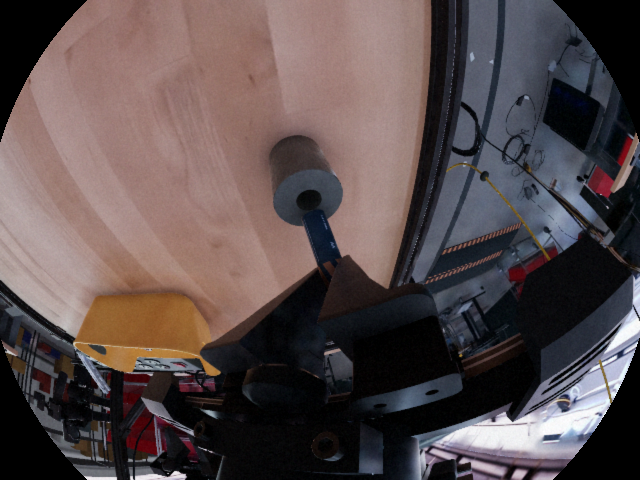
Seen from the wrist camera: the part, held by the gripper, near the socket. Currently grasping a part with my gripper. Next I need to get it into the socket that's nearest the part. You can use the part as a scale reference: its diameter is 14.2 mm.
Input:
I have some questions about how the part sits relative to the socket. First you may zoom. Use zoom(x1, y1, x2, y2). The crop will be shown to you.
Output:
zoom(230, 150, 380, 300)
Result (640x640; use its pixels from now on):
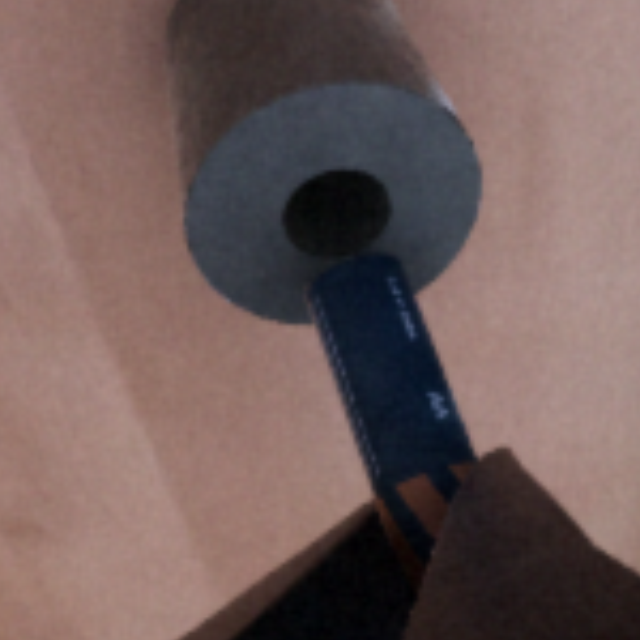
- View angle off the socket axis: 38.3°
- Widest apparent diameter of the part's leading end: 103 px
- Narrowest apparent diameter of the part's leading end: 40 px
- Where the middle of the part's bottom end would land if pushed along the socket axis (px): (346, 258)
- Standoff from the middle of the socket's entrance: 4.2 mm
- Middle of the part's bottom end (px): (353, 277)
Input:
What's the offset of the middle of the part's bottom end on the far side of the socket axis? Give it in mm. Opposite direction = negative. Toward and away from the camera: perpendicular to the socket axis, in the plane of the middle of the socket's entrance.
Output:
8.0
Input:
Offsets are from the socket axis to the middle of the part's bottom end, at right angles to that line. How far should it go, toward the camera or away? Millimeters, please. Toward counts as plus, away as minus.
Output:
+8.0 mm
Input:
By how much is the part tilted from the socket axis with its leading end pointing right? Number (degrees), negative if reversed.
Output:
-1.7
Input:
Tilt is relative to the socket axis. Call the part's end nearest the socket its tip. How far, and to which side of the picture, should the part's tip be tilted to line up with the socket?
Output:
1.7° to the right
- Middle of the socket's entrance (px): (337, 215)
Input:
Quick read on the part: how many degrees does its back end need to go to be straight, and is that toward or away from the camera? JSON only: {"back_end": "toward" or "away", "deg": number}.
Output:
{"back_end": "toward", "deg": 25.0}
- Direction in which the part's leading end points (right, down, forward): [-0.33, -0.90, 0.28]
